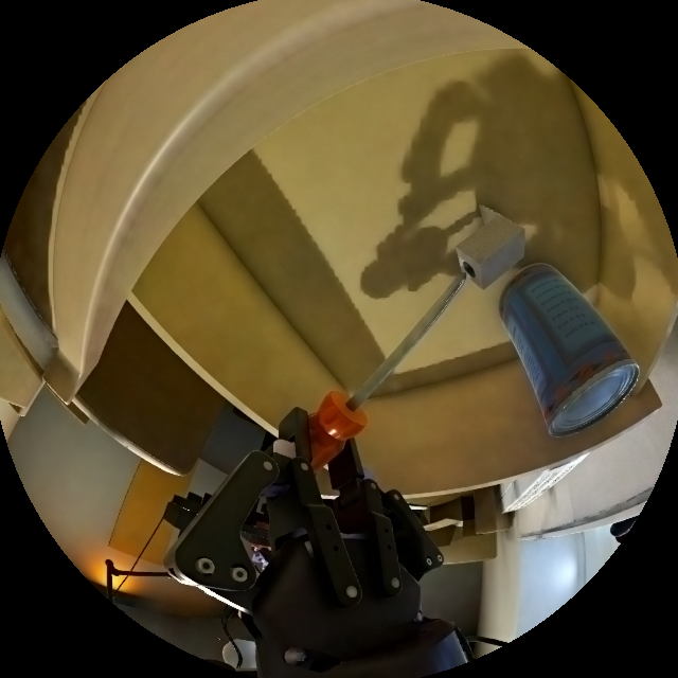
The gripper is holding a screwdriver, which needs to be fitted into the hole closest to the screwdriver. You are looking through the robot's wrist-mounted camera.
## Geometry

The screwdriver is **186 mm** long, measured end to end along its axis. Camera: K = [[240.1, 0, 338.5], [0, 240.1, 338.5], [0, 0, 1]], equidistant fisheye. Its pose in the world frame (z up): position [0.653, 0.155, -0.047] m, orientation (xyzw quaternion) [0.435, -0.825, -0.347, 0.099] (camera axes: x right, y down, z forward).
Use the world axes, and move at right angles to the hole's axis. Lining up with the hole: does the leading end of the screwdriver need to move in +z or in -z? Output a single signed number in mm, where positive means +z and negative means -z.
3.0
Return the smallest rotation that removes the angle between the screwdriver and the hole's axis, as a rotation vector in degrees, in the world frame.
[-8, 4, -10]
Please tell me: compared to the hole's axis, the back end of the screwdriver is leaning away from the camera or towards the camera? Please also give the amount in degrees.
1° towards
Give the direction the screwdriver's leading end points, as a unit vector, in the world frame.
[0.19, -0.87, -0.46]
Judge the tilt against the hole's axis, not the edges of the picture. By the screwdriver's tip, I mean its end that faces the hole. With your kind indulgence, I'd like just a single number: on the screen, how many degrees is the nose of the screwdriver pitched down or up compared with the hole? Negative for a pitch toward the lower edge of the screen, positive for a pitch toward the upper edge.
+14°
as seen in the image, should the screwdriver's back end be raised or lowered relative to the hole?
it should be raised.
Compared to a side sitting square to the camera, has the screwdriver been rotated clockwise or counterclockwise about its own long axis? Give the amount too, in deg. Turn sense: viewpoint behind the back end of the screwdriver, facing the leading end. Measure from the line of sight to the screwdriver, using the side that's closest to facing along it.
Can't tell exactly from this view: probably between 3° counterclockwise and 50° counterclockwise. I'd look again from closer, or from another side.
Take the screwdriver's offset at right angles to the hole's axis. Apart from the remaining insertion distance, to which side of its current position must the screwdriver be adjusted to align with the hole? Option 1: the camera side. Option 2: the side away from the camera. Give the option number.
1
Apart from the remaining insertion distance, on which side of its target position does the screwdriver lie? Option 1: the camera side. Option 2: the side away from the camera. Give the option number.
2
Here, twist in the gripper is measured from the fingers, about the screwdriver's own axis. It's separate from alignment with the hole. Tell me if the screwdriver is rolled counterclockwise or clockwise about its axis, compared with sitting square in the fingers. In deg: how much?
Unclear from this view: probably between 49° clockwise and 2° clockwise. A closer look or another angle would help.
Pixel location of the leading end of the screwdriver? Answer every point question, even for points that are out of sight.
x=465, y=273
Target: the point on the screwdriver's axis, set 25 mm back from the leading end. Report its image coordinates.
x=439, y=306
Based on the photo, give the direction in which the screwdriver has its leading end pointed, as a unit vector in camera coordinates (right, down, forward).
[0.64, -0.75, -0.17]
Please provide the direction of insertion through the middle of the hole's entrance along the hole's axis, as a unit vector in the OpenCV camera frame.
[0.79, -0.58, -0.21]
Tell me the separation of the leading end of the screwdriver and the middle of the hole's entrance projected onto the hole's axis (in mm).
1.3
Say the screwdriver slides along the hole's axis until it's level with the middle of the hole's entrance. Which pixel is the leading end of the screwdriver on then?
x=467, y=271
